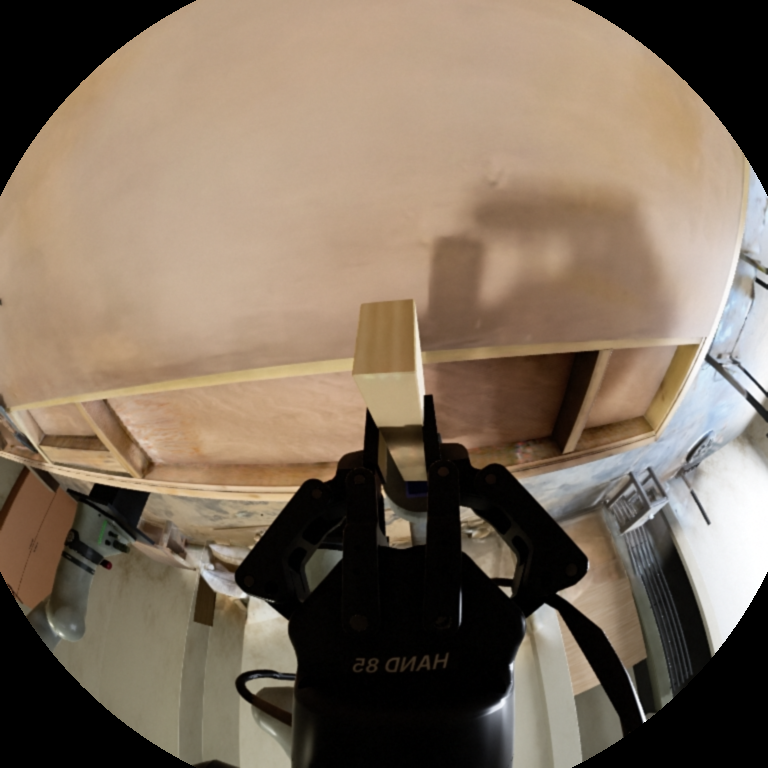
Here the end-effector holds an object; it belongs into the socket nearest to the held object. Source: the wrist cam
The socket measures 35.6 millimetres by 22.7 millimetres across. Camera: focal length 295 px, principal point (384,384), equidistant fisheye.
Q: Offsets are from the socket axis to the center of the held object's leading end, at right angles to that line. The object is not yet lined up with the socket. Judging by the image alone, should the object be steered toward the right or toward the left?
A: Toward the right

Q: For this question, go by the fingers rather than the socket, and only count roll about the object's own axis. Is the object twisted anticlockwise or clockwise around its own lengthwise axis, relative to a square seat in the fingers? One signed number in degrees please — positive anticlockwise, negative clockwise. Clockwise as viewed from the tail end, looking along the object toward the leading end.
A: -4

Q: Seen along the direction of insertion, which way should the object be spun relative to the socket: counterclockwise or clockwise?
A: It should be spun counterclockwise.

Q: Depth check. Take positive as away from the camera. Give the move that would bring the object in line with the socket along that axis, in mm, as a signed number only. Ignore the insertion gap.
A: -5.6

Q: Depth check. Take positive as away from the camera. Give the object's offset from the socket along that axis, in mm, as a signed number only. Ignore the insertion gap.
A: +5.6

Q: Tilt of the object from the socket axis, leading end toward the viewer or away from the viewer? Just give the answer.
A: away

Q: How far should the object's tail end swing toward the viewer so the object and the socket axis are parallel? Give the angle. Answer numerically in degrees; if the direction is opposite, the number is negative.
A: -8

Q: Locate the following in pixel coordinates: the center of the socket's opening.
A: (420,474)

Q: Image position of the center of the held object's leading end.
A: (417,461)

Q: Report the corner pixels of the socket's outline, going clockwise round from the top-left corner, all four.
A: (405,457), (430,454), (435,491), (408,494)

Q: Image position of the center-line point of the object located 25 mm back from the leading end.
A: (415,452)

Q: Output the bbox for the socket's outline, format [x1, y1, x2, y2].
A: [405, 454, 435, 494]

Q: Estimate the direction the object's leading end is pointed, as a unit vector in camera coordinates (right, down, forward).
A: [0.17, 0.51, 0.85]

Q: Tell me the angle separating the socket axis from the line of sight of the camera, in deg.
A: 21

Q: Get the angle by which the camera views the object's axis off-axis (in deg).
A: 16

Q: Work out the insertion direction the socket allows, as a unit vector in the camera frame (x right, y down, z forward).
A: [0.09, 0.62, 0.78]

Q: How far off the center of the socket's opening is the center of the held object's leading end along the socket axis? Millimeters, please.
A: Unclear from this far: probably 0 to 27 mm. A closer look would settle it.

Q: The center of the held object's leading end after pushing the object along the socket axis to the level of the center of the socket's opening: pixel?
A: (416,468)

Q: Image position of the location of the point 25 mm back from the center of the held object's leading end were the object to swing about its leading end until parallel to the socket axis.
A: (417,448)
